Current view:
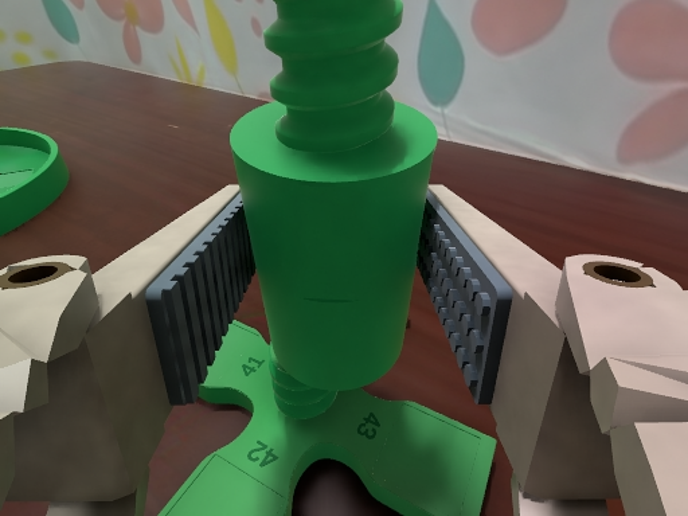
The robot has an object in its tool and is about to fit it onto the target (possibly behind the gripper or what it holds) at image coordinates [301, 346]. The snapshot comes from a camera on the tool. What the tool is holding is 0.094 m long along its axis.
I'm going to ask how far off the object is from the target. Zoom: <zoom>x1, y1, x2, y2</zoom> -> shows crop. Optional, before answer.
<zoom>180, 110, 540, 470</zoom>
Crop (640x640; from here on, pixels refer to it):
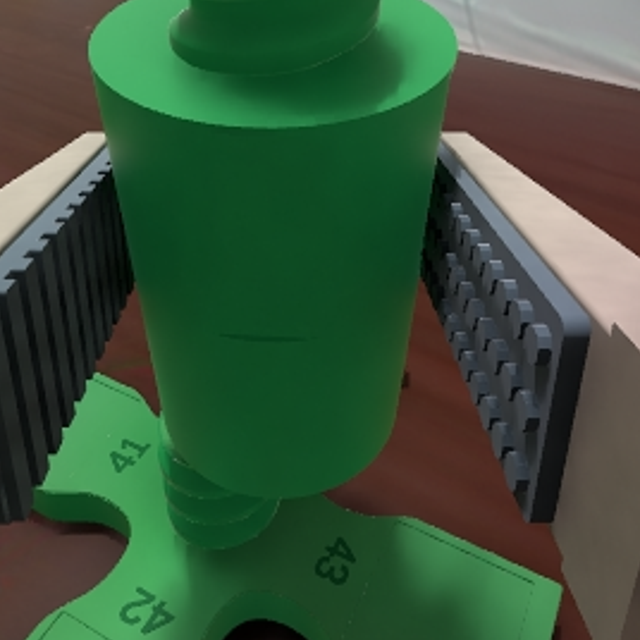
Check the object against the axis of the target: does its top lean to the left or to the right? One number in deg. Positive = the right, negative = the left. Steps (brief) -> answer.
Lower end at (280, 391)
50 mm back along its center line: (275, 157)
If it were straight, that would be at (278, 141)
The difference has a component of 5.0 px to the left
At about 7.42 px/mm, that's 5.0 / 7.42 = 0.7 mm
Its top leans asin(0.7 / 50) = 1° that way, so its lower end points to the right
=> -1
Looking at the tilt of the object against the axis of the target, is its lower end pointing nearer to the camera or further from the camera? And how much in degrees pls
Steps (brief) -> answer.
If it were straight, the object would be seen about 42° from end-on
It's seen about 38° from end-on
Its top leans 42 - 38 = 4° nearer to the camera, so its lower end points further from the camera
=> Further, 4°
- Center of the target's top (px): (215, 419)
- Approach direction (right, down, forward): [-0.01, 0.80, 0.60]
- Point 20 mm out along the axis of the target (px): (208, 341)
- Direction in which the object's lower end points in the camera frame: [0.00, 0.74, 0.67]
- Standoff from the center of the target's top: 7.3 mm
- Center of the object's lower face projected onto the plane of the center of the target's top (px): (280, 418)
